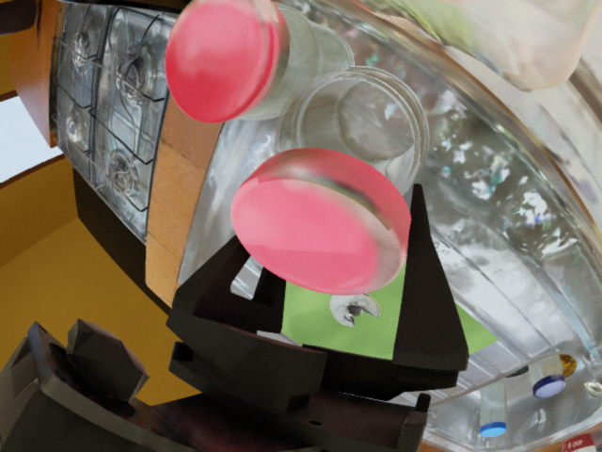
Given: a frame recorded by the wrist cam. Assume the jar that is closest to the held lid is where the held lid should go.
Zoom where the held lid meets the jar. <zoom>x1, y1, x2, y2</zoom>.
<zoom>190, 0, 540, 350</zoom>
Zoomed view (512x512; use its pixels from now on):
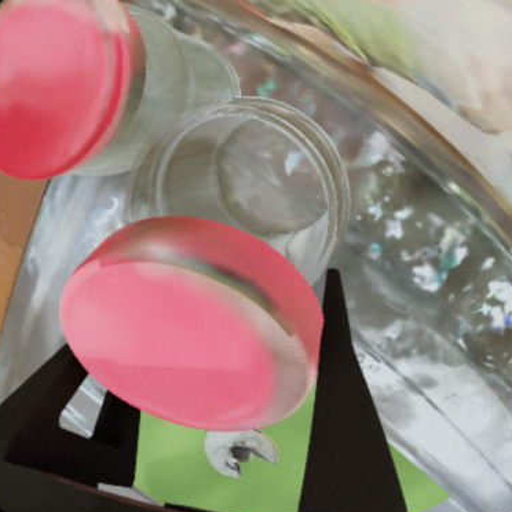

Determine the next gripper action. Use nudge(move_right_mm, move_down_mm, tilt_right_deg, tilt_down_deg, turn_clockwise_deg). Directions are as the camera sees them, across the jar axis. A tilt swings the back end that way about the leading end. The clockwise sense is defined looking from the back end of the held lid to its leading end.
nudge(2.2, -27.7, 0, -17, 0)
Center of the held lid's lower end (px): x=197, y=321
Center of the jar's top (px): x=222, y=217
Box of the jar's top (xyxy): [123, 104, 336, 318]
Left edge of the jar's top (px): x=121, y=207
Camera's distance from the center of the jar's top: 11.5 cm
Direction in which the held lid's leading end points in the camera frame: [0.38, -0.69, 0.62]
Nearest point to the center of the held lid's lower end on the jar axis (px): x=209, y=227
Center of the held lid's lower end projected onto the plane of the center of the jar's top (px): x=210, y=302
